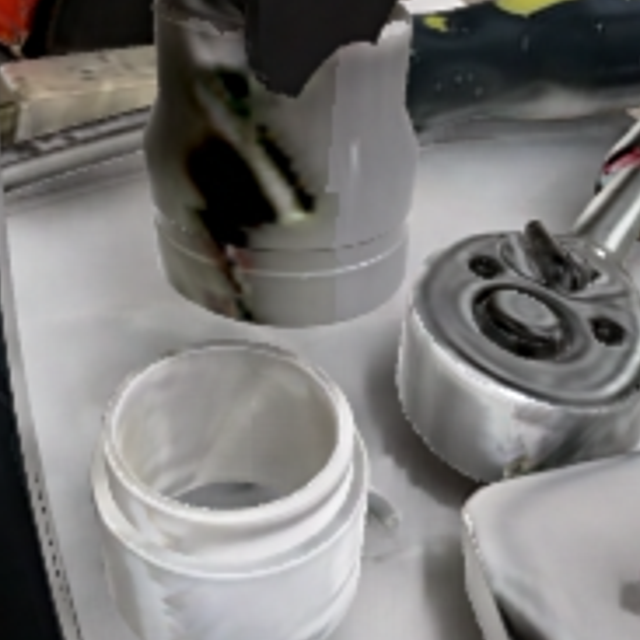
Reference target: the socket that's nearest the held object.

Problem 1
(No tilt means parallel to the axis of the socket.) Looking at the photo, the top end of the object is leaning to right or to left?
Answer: left
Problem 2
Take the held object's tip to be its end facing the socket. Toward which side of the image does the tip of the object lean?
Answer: Right
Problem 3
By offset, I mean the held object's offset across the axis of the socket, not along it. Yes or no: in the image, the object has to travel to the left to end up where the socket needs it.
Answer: Yes
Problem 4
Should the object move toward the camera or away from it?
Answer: toward
